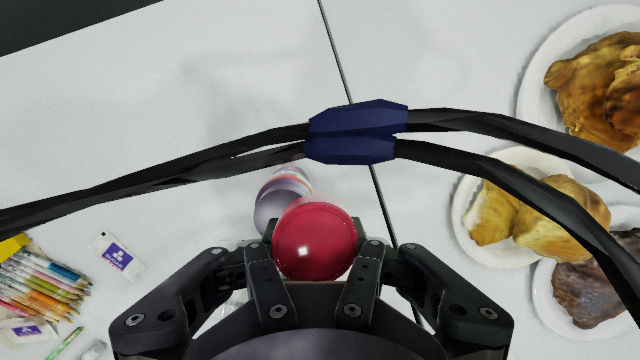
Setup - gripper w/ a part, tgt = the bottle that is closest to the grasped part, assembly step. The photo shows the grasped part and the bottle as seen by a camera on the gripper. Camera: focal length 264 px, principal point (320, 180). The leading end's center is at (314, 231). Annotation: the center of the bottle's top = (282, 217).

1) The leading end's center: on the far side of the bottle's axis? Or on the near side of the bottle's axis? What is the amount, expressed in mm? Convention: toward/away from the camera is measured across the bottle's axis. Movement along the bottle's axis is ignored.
3.6 mm to the far side
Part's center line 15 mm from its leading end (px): (314, 239)
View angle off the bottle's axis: 20°
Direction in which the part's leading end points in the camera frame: [-0.03, -0.13, 0.99]
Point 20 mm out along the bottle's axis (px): (280, 228)
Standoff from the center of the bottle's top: 14.2 mm
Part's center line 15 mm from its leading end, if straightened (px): (315, 240)
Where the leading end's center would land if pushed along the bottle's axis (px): (313, 223)
